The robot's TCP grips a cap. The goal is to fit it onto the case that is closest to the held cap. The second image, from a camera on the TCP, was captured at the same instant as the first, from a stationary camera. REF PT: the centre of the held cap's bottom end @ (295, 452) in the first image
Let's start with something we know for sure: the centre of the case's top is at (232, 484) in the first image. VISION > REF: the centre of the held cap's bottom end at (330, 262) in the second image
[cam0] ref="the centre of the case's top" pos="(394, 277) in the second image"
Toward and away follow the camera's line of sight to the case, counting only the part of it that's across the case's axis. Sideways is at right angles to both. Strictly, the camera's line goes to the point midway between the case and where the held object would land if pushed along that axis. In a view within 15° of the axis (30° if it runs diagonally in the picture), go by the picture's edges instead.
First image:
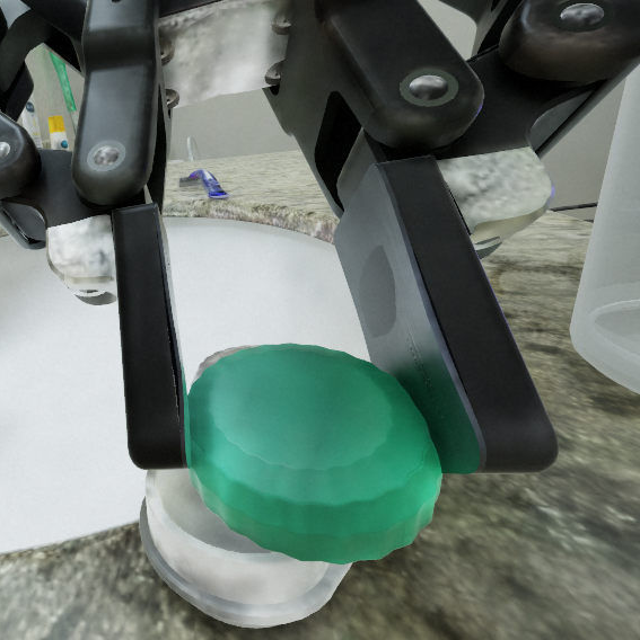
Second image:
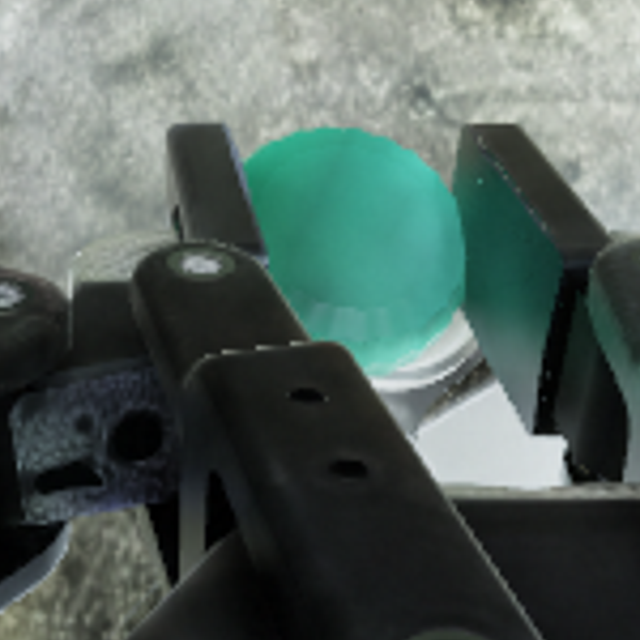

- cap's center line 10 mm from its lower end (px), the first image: (292, 402)
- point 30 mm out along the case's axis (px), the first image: (229, 306)
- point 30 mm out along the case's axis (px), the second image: (434, 212)
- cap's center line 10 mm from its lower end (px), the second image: (347, 226)
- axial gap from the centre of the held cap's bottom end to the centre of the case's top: 7 mm
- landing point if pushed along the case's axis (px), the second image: (325, 275)
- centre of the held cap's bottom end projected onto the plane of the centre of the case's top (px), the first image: (294, 490)
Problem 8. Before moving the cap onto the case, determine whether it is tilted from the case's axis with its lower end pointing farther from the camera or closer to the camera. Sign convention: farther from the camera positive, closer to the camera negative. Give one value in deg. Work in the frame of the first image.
12.3
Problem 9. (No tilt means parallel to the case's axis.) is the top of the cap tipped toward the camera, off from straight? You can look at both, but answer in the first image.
yes
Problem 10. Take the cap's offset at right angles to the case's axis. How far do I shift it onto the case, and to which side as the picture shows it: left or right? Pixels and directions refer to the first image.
9 mm to the left
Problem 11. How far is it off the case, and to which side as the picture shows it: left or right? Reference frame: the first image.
9 mm to the right
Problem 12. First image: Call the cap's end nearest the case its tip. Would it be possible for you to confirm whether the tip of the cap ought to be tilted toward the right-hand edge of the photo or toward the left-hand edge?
It ought to be tilted toward the left-hand edge.
